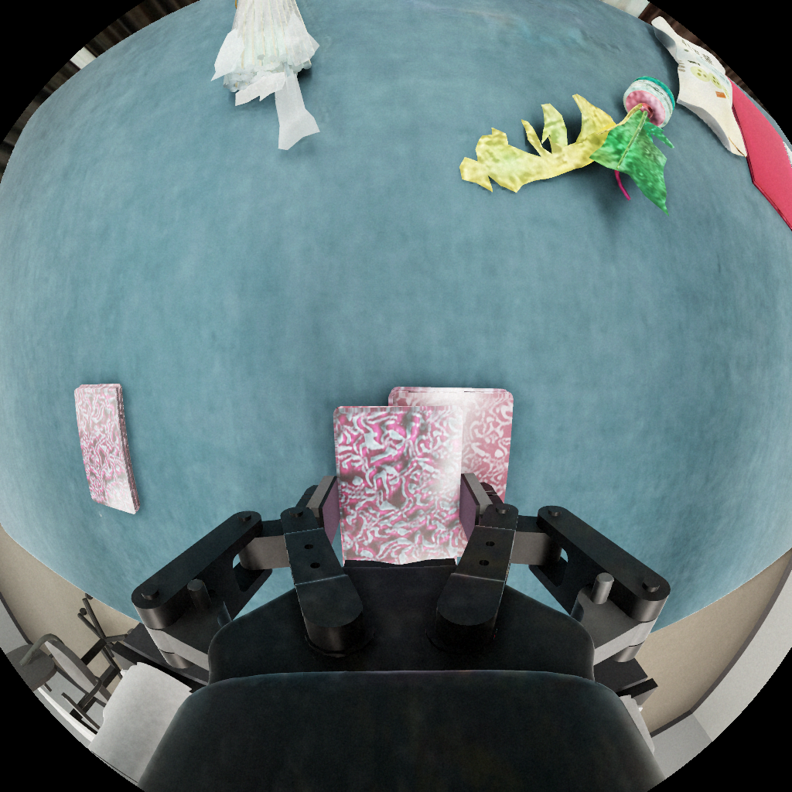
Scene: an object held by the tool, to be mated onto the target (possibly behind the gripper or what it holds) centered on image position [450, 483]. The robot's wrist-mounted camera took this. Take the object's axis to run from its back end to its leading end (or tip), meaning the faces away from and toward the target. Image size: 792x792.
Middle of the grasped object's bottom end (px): (398, 499)
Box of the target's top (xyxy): [389, 391, 514, 558]
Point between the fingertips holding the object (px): (399, 496)
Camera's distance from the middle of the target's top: 16.1 cm
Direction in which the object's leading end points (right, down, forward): [0.01, -0.09, 1.00]
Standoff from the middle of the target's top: 5 mm
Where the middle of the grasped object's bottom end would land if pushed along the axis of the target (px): (399, 495)

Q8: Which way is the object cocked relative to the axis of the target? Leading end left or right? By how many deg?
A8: 1° left

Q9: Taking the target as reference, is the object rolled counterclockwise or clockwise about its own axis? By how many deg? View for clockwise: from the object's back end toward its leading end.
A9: 1° counterclockwise

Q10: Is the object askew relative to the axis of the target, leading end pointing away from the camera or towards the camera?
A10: Away

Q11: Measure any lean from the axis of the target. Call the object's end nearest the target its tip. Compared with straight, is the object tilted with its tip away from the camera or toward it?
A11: It's tilted with its tip away from the camera.
